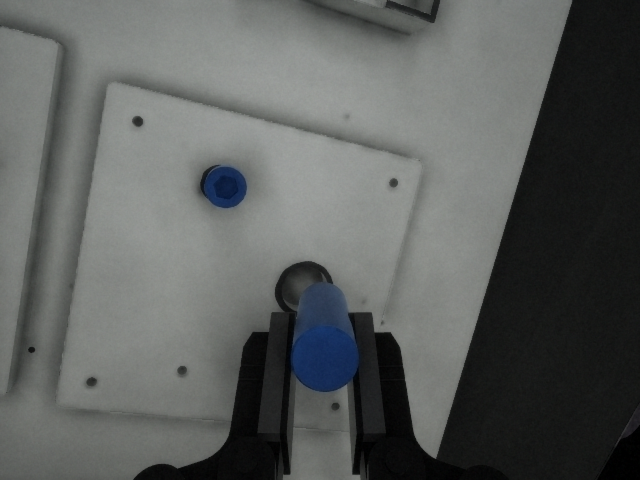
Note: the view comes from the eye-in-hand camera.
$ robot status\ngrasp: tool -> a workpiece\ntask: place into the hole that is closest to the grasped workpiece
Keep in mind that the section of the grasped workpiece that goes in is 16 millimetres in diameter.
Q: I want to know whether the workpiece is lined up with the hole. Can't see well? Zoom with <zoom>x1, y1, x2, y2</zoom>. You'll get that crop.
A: <zoom>240, 210, 430, 400</zoom>
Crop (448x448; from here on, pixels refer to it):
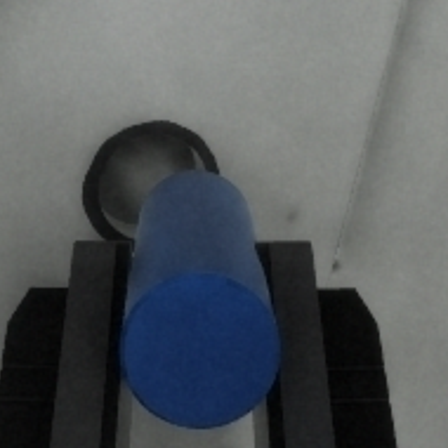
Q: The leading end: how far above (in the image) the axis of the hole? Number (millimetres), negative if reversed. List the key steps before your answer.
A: Leading end at (195, 224), hole at (153, 187)
Gap along the axis ≈ 18.9 mm
Pushed straight in, it lands at (166, 185)
Its miss has a component of 1.6 px up in the image
Scale that way ≈ 6.13 px/mm
Offset = 1.6 / 6.13 = 0.3 mm
=> 0.3
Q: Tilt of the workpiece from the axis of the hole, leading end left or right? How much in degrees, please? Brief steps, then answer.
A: Leading end at (195, 224)
50 mm back along its center line: (197, 351)
If it were straight, that would be at (315, 386)
The difference has a component of 115.1 px left
At about 9.65 px/mm, that's 115.1 / 9.65 = 11.9 mm
Its tail end leans asin(11.9 / 50) = 14° that way, so its leading end points right
=> right, 14°
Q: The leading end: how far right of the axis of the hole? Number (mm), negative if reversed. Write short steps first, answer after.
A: Leading end at (195, 224), hole at (153, 187)
Gap along the axis ≈ 18.9 mm
Pushed straight in, it lands at (166, 185)
Its miss has a component of 12.6 px right
Scale that way ≈ 6.27 px/mm
Offset = 12.6 / 6.27 = 2.0 mm
=> 2.0
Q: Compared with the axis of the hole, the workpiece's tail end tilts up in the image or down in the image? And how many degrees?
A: up, 5°
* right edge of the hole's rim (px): (208, 183)
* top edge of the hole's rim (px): (153, 133)
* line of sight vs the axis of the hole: 21°
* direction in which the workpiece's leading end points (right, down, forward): [0.00, -0.12, 0.99]
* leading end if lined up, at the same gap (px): (181, 227)
